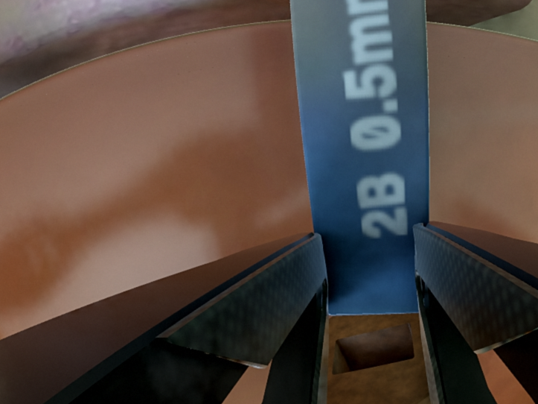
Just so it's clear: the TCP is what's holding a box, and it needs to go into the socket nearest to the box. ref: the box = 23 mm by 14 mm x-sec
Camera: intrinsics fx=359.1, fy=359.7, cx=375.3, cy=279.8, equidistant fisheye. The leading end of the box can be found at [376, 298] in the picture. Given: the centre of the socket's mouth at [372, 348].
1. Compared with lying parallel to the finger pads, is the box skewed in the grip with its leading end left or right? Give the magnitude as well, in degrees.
0 degrees

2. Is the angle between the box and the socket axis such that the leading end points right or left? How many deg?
left, 14 degrees

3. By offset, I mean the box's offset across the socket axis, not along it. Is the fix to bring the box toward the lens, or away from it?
Away from the lens, 6.0 mm.

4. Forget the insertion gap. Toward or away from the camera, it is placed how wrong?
Too much toward the camera

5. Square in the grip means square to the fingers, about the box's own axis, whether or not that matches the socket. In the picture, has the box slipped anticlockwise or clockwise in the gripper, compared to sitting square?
clockwise

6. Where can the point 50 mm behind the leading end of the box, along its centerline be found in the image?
[363, 77]

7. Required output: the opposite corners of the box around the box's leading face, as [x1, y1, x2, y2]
[326, 281, 427, 317]

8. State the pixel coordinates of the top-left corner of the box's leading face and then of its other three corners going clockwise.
[332, 284], [421, 281], [427, 313], [326, 317]

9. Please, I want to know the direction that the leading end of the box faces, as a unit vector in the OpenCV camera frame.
[0.05, 0.85, 0.52]

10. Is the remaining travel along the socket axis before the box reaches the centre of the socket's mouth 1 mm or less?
no

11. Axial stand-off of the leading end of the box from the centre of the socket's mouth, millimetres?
19.9 mm

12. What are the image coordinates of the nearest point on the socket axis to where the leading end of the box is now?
[349, 294]

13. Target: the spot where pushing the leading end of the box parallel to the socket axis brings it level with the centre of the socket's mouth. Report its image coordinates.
[397, 353]

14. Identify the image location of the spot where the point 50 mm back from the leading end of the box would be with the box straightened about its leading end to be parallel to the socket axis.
[299, 91]
